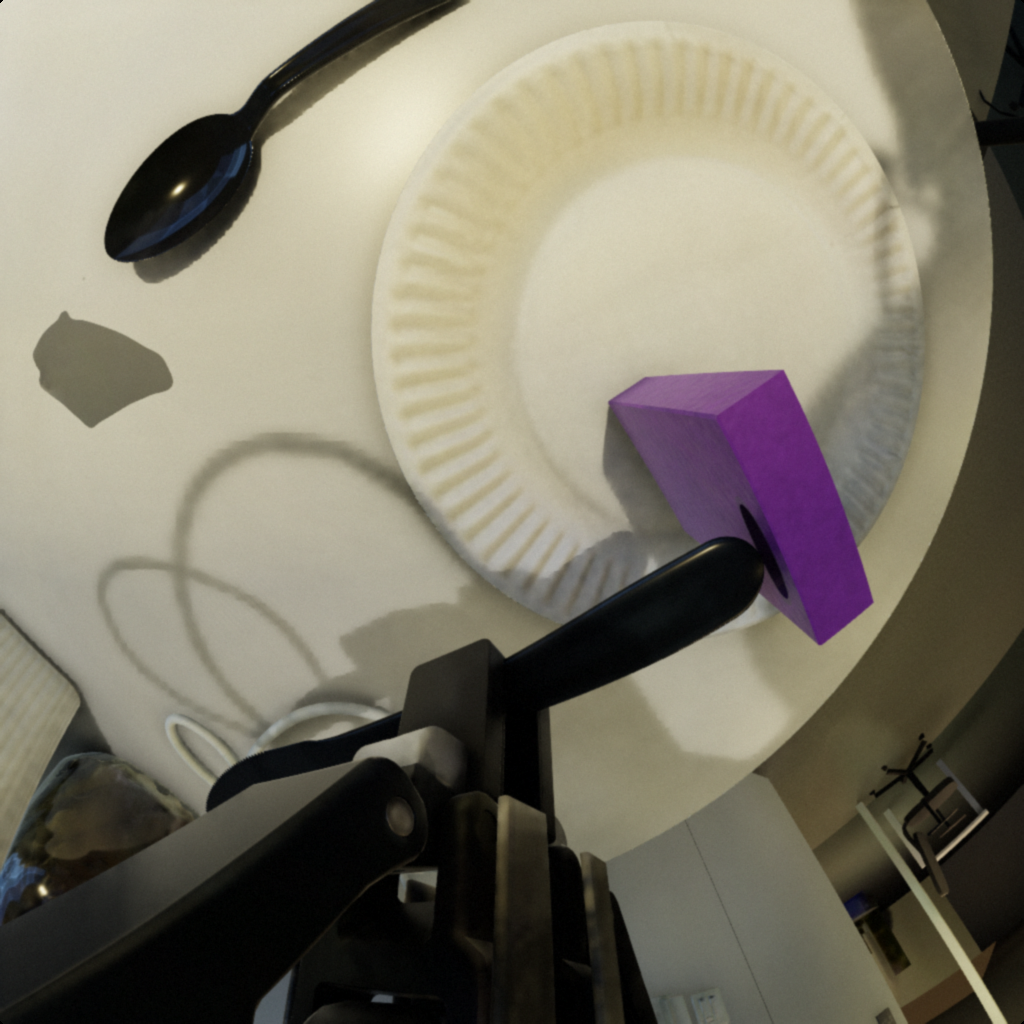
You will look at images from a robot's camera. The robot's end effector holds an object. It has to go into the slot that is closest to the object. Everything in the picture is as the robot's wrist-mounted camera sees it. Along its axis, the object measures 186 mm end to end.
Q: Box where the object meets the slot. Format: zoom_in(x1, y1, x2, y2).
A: zoom_in(450, 420, 850, 820)
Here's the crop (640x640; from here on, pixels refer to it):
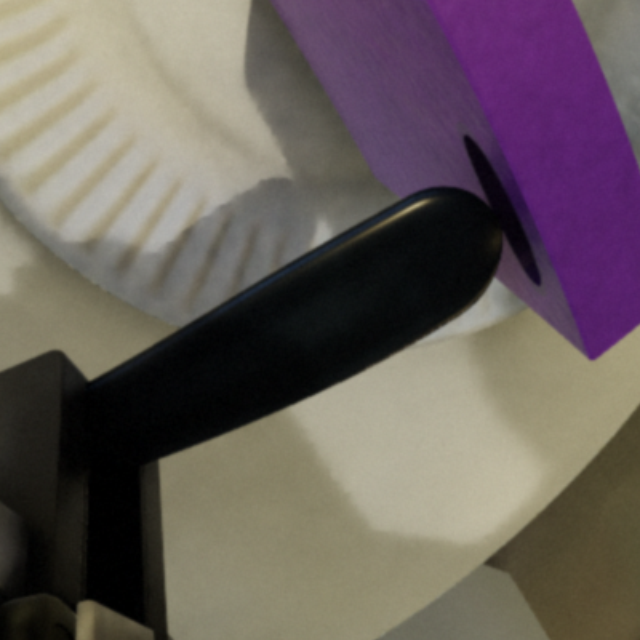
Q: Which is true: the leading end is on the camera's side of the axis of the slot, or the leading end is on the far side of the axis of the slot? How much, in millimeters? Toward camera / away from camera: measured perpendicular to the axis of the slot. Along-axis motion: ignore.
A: 2 mm to the far side
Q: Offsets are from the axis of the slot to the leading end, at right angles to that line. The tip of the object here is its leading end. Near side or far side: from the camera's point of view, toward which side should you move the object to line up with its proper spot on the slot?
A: Near side
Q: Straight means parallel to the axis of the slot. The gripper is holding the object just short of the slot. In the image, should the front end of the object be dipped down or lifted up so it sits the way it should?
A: up
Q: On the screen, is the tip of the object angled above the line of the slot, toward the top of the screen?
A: No
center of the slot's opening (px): (505,214)
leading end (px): (496,219)
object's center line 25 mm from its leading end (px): (334,315)
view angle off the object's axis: 77°
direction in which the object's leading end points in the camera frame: [0.85, -0.50, -0.16]
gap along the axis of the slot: 1 mm
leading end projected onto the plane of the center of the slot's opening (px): (501,215)
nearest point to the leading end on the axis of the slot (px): (499,218)
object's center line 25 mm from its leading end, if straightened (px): (340,327)
